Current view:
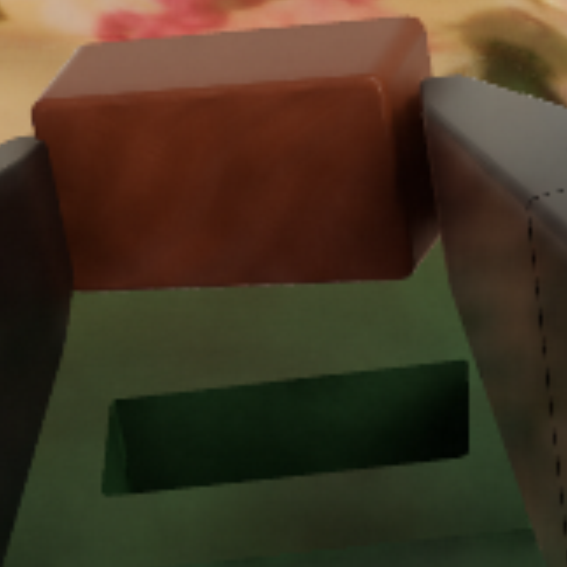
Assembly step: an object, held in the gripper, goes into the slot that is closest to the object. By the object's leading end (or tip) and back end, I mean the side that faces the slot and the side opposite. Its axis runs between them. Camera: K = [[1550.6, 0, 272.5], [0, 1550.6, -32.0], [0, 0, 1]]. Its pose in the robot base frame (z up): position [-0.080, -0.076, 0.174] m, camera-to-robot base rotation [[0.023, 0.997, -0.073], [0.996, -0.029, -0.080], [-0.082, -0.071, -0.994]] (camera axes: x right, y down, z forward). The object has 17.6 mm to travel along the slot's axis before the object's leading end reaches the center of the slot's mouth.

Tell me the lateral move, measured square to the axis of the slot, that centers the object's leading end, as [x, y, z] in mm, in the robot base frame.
[-0.1, -0.1, -0.3]

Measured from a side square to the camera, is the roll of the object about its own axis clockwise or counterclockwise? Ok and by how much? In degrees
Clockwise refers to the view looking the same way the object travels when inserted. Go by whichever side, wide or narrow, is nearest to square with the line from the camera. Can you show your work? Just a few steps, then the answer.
Across its leading end, its midline runs from (85, 274) to (443, 259)
Square to the camera, that would run from (71, 301) to (442, 233)
So it's rolled about 20° clockwise
Answer: Clockwise, 20°

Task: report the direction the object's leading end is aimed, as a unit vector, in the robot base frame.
[0.95, 0.11, -0.29]

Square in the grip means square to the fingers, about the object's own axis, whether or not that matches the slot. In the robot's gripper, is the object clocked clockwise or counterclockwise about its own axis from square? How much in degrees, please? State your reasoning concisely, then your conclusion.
Across its leading end, its midline runs from (85, 274) to (443, 259)
Square in the fingers, that would run from (73, 291) to (445, 242)
So it's rolled about 13° clockwise
Answer: Clockwise, 13°

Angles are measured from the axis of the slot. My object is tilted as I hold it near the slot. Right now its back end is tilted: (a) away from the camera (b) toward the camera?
a

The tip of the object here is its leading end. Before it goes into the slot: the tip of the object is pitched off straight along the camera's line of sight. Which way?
Toward the lens

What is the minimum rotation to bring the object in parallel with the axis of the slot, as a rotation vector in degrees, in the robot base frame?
[-1, 5, 0]

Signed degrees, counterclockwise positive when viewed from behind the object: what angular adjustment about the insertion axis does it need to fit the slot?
+12

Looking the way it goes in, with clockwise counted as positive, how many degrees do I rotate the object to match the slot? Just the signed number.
-12

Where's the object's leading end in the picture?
(257, 267)

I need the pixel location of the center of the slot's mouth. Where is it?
(285, 426)

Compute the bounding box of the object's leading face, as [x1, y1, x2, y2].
[78, 229, 454, 306]

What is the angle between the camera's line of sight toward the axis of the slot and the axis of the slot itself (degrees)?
56°

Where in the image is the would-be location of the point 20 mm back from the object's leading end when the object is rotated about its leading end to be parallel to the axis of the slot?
(223, 70)
